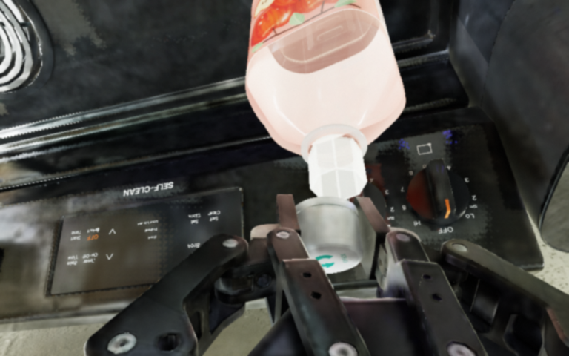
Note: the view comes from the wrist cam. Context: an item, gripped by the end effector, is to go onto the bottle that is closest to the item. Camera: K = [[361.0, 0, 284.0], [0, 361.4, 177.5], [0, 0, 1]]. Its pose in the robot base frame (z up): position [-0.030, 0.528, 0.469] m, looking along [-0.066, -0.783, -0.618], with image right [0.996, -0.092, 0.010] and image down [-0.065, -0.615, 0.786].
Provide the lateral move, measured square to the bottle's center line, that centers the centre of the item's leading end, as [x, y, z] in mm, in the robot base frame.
[7.4, 9.8, 0.0]
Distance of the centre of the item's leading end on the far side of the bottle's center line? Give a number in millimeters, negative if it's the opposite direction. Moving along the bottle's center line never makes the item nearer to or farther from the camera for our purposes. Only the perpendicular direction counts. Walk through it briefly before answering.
Leading end at x=323, y=214, bottle at x=338, y=185
Gap along the axis ≈ 9.1 mm
Pushed straight on, it lands at x=322, y=198
Its miss has a component of 11.4 px away from the camera
Scale that way ≈ 1.24 px/mm
Offset = 11.4 / 1.24 = 9.2 mm
Answer: 9.2
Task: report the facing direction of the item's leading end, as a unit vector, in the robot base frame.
[-0.01, 0.01, -1.00]
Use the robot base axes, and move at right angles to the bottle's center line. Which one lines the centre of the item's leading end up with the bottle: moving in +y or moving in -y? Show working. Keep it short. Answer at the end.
Move right ≈ 8.0 mm, along [1.00, 0.07, 0.00]
Move away from the camera ≈ -9.3 mm, along [0.07, -1.00, 0.00]
y: 8.0 × 0.07 + -9.3 × -1.0 = 9.9 mm
Answer: +y
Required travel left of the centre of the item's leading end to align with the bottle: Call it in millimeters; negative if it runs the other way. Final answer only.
-8.0
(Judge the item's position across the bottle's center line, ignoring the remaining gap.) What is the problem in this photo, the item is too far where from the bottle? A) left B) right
A
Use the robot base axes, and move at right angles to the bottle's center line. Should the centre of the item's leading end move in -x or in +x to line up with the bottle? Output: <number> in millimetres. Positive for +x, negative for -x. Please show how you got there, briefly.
Move right ≈ 8.0 mm, along [1.00, 0.07, 0.00]
Move away from the camera ≈ -9.3 mm, along [0.07, -1.00, 0.00]
x: 8.0 × 1.0 + -9.3 × 0.07 = 7.3 mm
Answer: 7.3
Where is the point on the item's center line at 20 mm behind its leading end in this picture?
x=327, y=253
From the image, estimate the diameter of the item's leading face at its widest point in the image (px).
67 px
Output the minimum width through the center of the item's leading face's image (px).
35 px
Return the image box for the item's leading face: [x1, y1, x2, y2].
[290, 195, 357, 231]
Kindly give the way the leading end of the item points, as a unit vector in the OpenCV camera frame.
[-0.02, -0.79, 0.61]
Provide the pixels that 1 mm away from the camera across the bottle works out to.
1.3
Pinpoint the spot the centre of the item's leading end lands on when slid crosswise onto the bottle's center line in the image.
x=340, y=201
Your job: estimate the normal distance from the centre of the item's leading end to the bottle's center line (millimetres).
12.2 mm
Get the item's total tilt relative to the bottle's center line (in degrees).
1 deg
